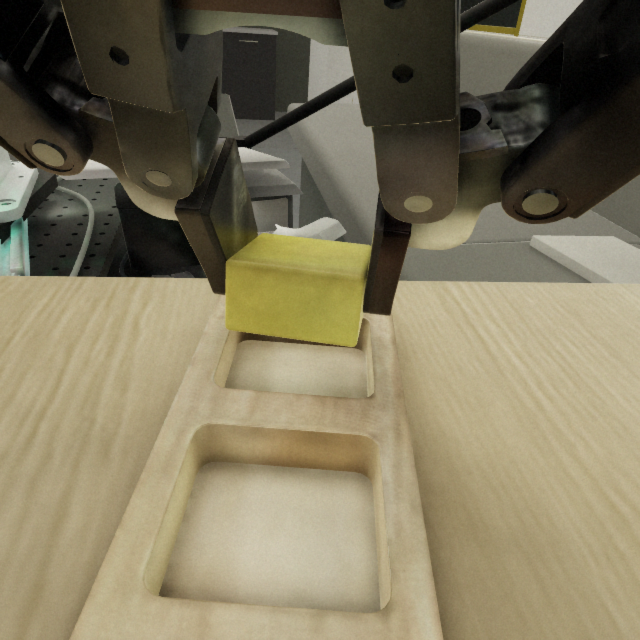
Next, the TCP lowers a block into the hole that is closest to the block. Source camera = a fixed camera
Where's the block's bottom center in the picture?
(301, 316)
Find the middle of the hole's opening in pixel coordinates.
(298, 347)
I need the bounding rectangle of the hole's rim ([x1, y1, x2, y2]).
[207, 306, 375, 399]
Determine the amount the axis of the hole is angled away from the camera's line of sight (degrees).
56
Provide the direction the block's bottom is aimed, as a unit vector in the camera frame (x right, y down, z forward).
[-0.08, 0.92, 0.38]
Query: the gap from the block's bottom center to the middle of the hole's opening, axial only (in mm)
10.0
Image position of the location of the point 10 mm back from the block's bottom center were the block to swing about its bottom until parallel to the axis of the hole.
(303, 282)
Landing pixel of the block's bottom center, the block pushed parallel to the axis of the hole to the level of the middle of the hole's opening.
(299, 348)
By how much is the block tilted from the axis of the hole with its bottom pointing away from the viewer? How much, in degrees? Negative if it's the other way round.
-9
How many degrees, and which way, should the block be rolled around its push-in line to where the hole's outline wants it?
7° counterclockwise.
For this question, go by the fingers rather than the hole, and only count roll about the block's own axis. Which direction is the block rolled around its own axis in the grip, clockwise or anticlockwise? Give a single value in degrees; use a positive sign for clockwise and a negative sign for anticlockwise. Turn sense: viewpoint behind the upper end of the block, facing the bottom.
+1
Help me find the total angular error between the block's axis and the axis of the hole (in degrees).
9
